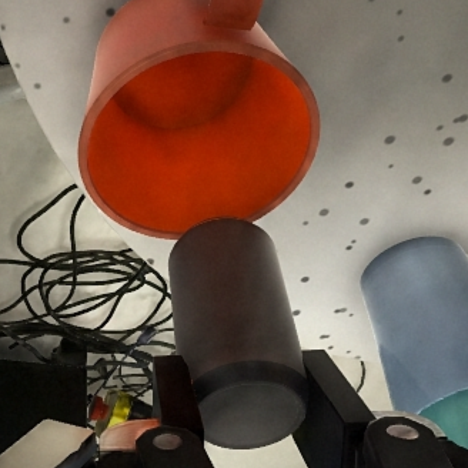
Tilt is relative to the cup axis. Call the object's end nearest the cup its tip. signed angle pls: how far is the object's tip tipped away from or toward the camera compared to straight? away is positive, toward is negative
+7°

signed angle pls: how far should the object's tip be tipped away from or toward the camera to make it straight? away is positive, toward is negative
-7°

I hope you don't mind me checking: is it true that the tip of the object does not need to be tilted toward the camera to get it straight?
No

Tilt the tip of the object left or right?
Left

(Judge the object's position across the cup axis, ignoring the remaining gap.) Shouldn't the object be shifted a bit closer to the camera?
Yes

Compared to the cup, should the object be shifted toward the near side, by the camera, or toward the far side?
Toward the near side, 26.9 mm.

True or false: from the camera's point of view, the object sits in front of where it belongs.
False
